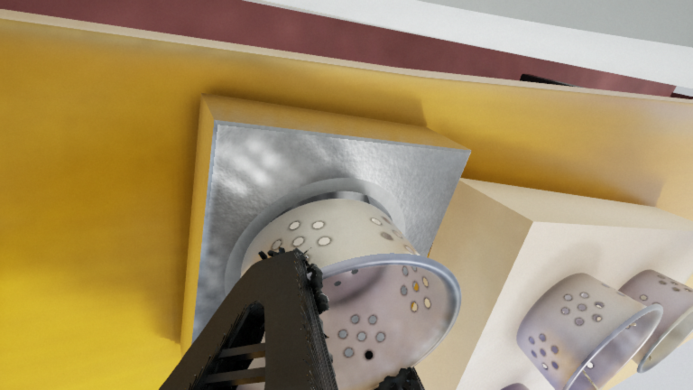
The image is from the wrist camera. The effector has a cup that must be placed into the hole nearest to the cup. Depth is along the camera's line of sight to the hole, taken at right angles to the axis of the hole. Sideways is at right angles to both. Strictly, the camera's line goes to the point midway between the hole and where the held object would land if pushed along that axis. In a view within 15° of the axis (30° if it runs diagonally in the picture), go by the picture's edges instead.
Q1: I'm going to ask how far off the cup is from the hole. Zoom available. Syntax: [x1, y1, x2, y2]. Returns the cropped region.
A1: [140, 20, 500, 380]
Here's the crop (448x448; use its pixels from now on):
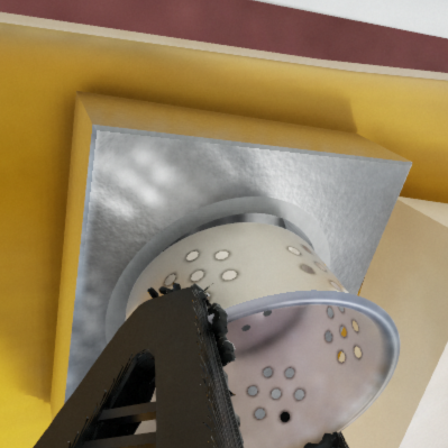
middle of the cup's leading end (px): (227, 297)

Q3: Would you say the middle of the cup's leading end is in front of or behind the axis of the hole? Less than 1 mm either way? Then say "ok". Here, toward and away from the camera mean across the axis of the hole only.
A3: in front

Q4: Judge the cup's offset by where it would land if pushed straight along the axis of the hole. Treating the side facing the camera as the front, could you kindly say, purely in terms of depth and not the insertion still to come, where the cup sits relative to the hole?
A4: In front of it
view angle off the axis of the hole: 47°
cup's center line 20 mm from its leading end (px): (245, 350)
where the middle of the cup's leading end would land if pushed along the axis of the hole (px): (221, 287)

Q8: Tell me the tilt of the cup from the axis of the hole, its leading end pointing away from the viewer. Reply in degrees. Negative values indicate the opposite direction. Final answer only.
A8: -2

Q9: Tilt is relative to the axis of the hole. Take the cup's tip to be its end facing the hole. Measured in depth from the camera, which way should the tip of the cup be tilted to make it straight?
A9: Away from the camera
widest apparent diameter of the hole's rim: 211 px
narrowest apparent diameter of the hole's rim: 145 px
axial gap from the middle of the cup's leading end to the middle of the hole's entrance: 5 mm
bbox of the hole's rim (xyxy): [125, 213, 317, 381]
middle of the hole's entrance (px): (230, 304)
